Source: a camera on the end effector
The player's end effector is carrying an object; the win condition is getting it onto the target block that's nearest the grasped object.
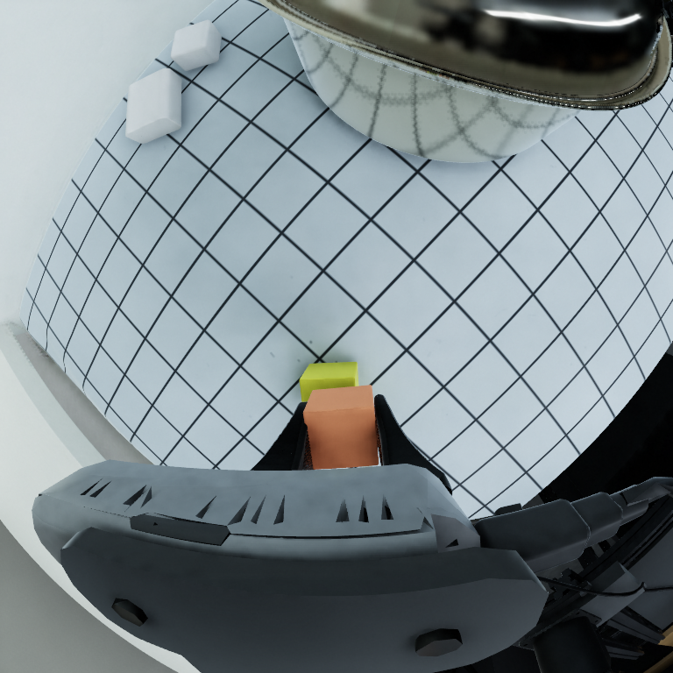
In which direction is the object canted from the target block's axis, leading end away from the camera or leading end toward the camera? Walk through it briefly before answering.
Leading end at [344, 413]
30 mm back along its center line: [342, 437]
If it were straight, that would be at [339, 439]
The difference has a component of 2.1 px toward the camera
At about 1.71 px/mm, that's 2.1 / 1.71 = 1.2 mm
Its back end leans asin(1.2 / 30) = 2° that way, so its leading end points away from the camera
Final answer: Away

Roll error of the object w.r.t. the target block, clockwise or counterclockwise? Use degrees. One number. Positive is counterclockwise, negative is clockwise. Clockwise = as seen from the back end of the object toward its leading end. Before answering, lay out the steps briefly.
Across its leading end, its midline runs from [315, 416] to [374, 411]
Matched to the target block, that would run from [315, 414] to [374, 412]
So it's rolled about 3° counterclockwise
Final answer: 3

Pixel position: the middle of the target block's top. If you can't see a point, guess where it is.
[328, 404]

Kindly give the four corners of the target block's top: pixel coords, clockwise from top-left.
[298, 379], [355, 377], [358, 429], [304, 429]

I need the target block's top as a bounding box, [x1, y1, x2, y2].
[298, 377, 358, 429]

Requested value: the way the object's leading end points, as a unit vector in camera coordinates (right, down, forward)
[0.07, -0.17, 0.98]

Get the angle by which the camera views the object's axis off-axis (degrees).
24 deg

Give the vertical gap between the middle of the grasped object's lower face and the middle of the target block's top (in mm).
8.7 mm

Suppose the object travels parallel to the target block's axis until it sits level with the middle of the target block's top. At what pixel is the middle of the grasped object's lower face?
[345, 407]

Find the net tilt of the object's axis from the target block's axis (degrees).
3 deg
